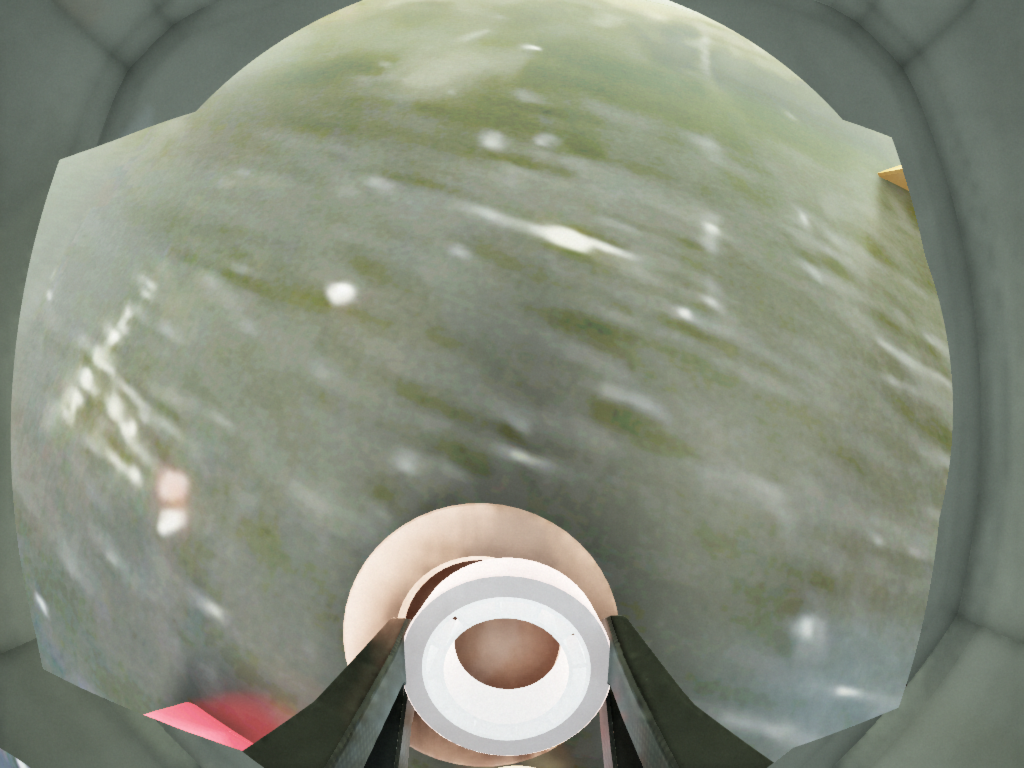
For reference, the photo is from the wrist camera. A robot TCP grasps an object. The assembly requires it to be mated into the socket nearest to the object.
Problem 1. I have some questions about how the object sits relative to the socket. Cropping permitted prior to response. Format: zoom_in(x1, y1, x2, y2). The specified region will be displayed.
zoom_in(290, 328, 730, 768)
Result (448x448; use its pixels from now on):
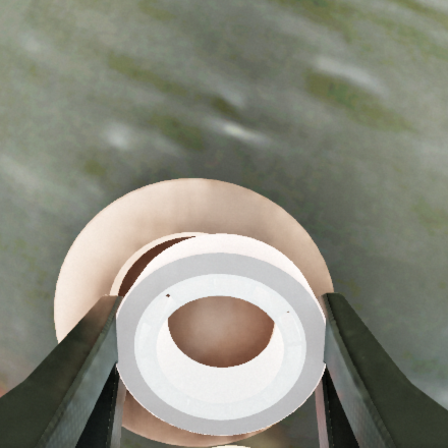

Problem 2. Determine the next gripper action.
Tilt the object's back end 18° up in the image, pivoting on its leading end. Move the object 0.8 cm left and 0.1 cm up in the image. Then slide it straight in.

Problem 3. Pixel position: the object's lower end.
[221, 321]

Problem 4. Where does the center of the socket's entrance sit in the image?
[192, 314]

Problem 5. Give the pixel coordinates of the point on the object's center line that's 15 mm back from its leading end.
[220, 347]

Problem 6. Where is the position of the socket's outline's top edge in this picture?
[193, 232]

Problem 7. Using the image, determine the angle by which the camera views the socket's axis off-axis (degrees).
5°

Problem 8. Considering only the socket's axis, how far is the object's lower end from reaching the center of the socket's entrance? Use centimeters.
Can't tell exactly when looking along the axis: about 1 to 2.4 cm. A side view would settle it.

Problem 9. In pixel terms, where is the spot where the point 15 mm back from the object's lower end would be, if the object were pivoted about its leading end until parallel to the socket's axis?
[221, 327]
